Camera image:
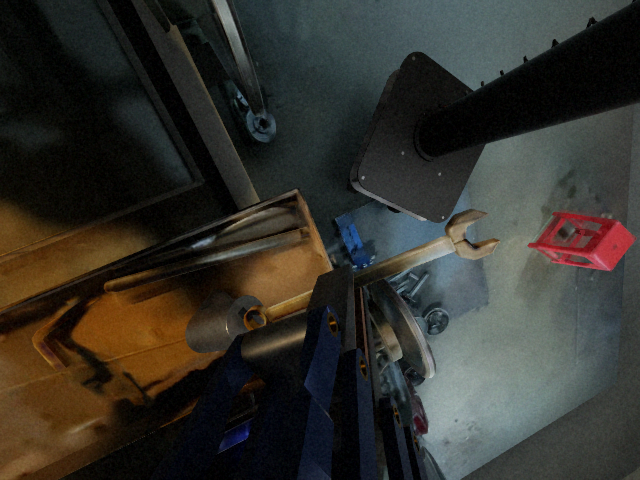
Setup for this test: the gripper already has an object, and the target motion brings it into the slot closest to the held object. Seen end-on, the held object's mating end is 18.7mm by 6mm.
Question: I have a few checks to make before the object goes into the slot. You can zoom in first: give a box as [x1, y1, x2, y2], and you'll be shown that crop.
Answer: [180, 250, 330, 400]
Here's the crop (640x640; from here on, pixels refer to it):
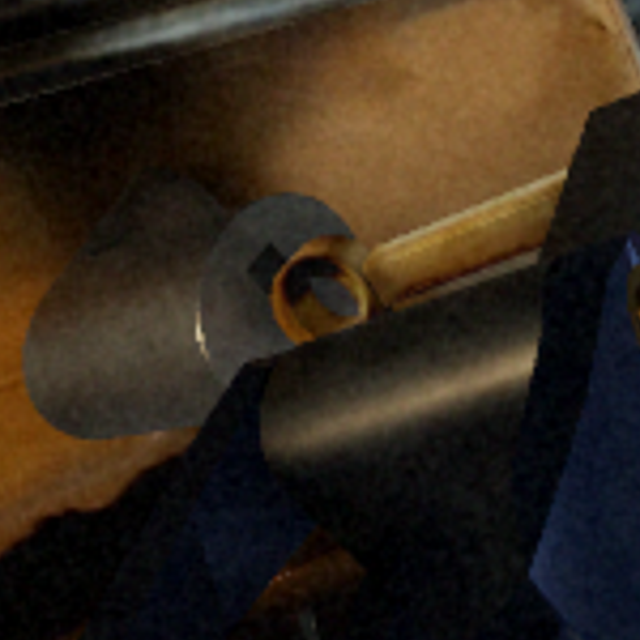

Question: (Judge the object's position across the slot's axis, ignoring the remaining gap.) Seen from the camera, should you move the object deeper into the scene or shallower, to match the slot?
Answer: Deeper

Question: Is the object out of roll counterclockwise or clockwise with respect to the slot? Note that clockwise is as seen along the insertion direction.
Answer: Clockwise

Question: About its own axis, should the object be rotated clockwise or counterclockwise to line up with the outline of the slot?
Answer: Counterclockwise

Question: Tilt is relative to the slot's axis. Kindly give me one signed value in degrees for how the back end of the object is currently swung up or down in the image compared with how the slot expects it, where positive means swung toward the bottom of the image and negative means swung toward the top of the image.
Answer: -6°

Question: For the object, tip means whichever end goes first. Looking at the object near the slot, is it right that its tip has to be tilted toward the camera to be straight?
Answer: No

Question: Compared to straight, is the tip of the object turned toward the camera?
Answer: Yes
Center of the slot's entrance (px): (292, 295)
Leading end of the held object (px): (290, 314)
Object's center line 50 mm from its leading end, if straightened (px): (525, 258)
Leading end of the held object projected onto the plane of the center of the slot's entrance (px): (265, 320)
